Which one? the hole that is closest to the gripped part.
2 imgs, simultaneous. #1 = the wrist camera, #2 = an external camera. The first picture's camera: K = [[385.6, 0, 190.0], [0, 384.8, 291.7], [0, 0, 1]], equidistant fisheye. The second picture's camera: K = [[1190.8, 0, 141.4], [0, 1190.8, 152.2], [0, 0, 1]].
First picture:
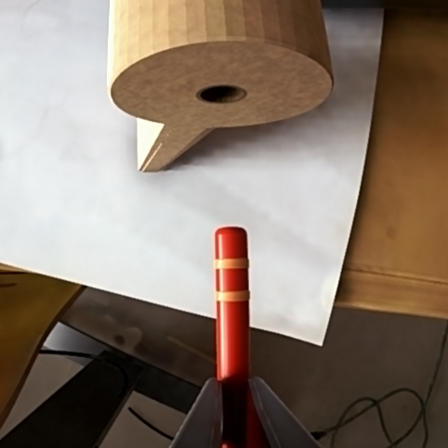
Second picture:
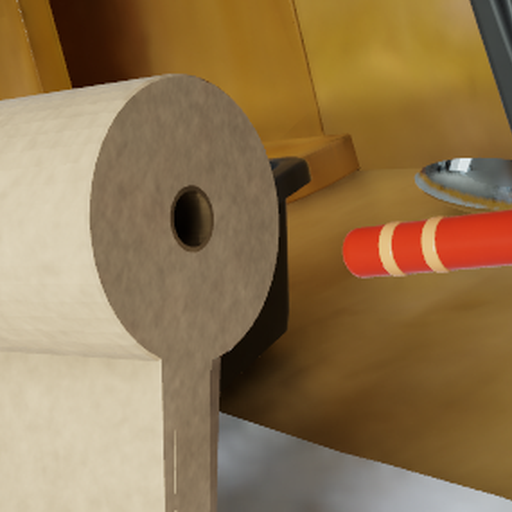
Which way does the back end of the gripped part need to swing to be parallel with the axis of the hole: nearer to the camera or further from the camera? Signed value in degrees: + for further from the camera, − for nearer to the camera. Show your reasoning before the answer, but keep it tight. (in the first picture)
Leading end at [230, 227]
30 mm back along its center line: [233, 365]
If it were straight, that would be at [233, 362]
The difference has a component of 3.0 px nearer to the camera
At about 1.32 px/mm, that's 3.0 / 1.32 = 2.3 mm
Its back end leans asin(2.3 / 30) = 4° that way, so its leading end points further from the camera
Final answer: 4

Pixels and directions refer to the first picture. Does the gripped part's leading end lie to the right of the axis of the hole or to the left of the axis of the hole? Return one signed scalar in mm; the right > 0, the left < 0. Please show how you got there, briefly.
Leading end at [230, 227], hole at [221, 94]
Gap along the axis ≈ 28.0 mm
Pushed straight in, it lands at [224, 105]
Its miss has a component of 2.6 px to the right
Scale that way ≈ 4.64 px/mm
Offset = 2.6 / 4.64 = 0.6 mm
Final answer: 0.6

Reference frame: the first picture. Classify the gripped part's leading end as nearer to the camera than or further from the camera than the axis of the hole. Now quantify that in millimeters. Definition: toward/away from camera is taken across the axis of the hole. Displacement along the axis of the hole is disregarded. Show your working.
The first picture: leading end at [230, 227], hole at [221, 94]
The second picture: leading end at [353, 253], hole at [192, 218]
Let g be the gap along the axis, d the offset away from the first picture's camera, and s the offset to the right in the first picture
s ≈ 0.6 mm
In the first picture it looks 28.3 mm out along the axis: 0.92 g + 0.39 d = 28.3
In the second picture it looks 6.0 mm across the axis (down is positive): 0.95 d - 0.31 s = 6.0
Solving: g = 28.0 mm, d = 6.5 mm
Final answer: 6.5 mm further
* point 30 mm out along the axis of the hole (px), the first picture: [228, 236]
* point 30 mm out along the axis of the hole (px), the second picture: [352, 211]
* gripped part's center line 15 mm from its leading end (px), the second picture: [444, 244]
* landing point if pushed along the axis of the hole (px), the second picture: [204, 256]

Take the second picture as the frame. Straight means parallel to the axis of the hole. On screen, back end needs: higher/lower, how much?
Lower, 4°

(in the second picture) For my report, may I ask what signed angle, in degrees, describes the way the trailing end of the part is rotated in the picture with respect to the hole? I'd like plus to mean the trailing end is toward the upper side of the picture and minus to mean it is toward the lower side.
+4°
